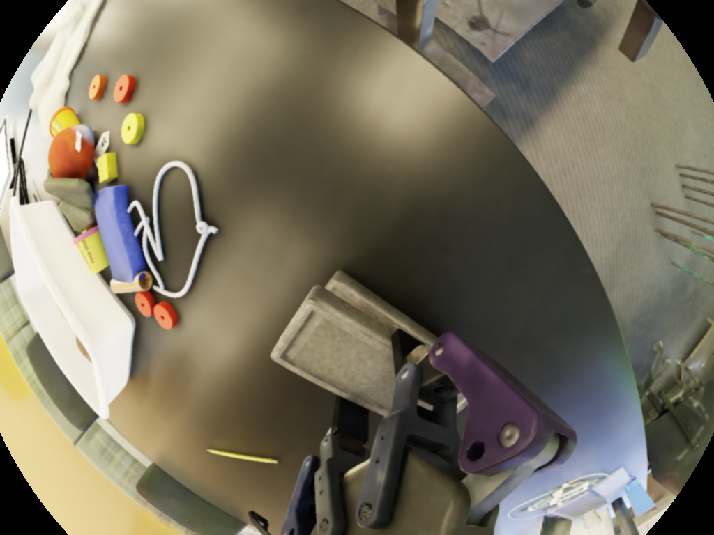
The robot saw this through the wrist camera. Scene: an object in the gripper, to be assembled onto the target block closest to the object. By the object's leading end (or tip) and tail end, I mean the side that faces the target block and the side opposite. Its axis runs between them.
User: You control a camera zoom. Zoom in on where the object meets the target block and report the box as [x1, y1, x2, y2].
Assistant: [280, 190, 540, 450]
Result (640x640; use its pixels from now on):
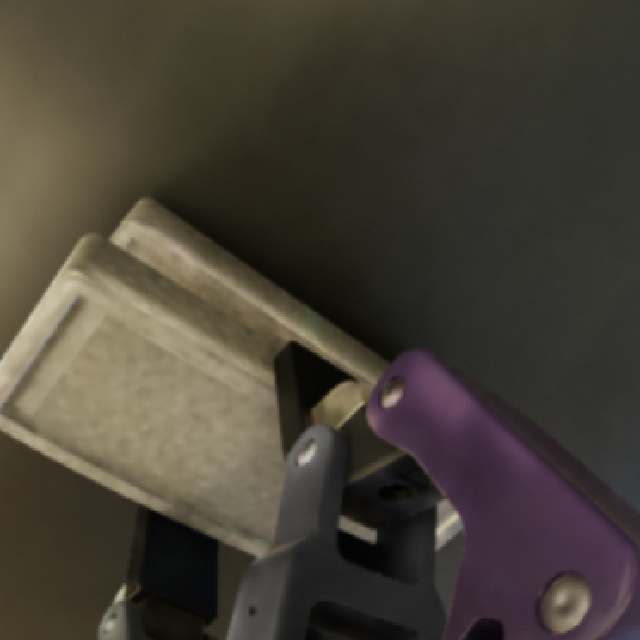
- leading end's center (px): x=244, y=411
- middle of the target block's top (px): x=254, y=386
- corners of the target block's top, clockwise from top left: x=126, y=214, x=450, y=433, x=352, y=513, x=47, y=326
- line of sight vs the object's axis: 38 degrees
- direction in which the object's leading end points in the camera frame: [0.02, -0.32, 0.95]
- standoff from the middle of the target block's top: 25.1 mm
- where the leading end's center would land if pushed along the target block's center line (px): x=251, y=360
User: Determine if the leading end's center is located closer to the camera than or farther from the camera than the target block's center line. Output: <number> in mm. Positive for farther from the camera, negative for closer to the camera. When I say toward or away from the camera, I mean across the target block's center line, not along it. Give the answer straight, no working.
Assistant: -9.8
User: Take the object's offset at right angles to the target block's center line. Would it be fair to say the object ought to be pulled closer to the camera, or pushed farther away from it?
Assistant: pushed
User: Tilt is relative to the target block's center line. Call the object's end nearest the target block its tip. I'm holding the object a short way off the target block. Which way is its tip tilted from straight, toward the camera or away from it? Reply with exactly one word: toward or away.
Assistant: away
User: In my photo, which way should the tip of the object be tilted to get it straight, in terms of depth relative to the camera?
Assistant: Toward the camera
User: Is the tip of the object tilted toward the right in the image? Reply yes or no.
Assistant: no
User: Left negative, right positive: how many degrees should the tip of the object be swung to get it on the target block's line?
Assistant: 7°
